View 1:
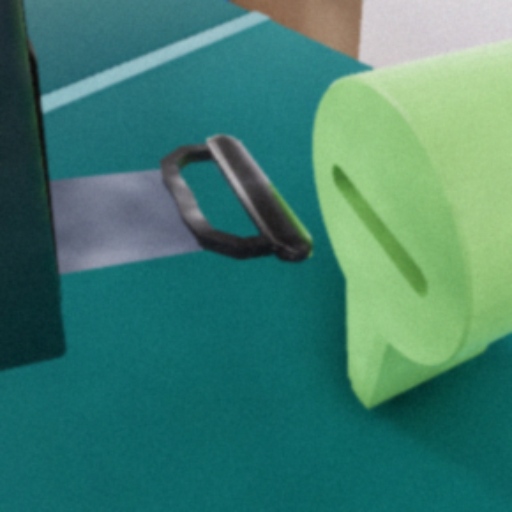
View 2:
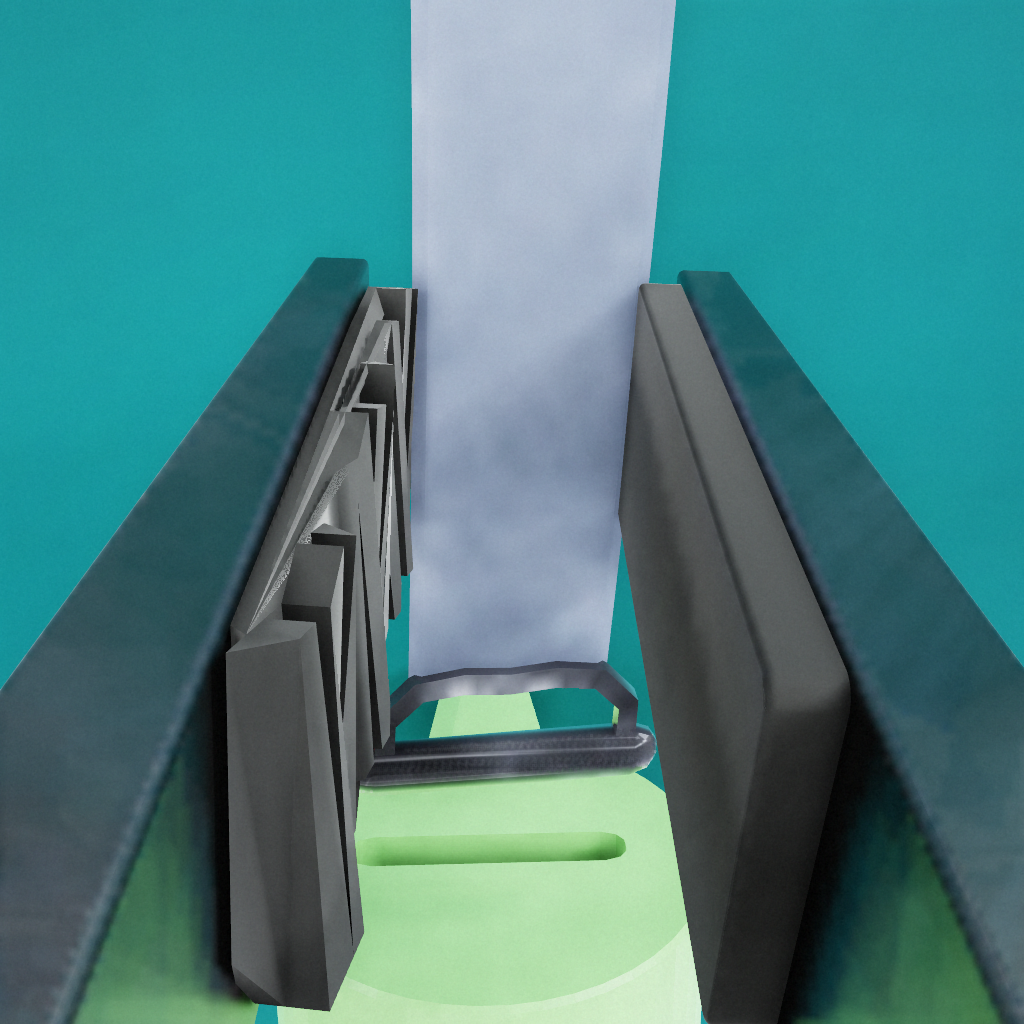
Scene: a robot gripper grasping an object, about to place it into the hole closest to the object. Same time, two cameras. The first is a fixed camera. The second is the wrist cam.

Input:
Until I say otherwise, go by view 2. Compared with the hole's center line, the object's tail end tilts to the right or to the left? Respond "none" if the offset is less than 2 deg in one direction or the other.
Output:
none
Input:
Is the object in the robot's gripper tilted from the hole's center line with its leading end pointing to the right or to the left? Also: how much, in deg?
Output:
0 deg
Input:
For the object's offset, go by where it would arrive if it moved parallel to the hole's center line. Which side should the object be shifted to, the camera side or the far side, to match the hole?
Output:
The far side, 12.2 mm.
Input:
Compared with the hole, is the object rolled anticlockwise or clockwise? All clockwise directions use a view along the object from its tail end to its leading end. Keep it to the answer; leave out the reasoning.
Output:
anticlockwise
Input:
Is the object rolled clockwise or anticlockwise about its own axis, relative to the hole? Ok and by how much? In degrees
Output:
anticlockwise, 4 deg
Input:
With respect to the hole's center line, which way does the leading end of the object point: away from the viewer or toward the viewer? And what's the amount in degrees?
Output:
away, 10 deg
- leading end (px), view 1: (271, 188)
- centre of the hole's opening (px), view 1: (374, 225)
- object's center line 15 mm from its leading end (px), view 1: (151, 208)
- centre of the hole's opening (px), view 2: (488, 848)
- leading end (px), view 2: (503, 779)
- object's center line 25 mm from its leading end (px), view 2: (500, 534)
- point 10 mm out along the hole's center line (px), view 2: (487, 764)
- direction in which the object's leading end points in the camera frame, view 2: [0.01, 0.88, 0.47]
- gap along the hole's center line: 15.9 mm
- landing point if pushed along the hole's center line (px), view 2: (504, 926)
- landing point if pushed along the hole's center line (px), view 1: (377, 157)
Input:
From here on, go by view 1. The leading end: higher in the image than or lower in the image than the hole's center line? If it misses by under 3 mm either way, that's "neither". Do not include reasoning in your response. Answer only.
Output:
higher
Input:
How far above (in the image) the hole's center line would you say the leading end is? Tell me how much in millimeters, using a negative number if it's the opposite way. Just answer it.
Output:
+9.3
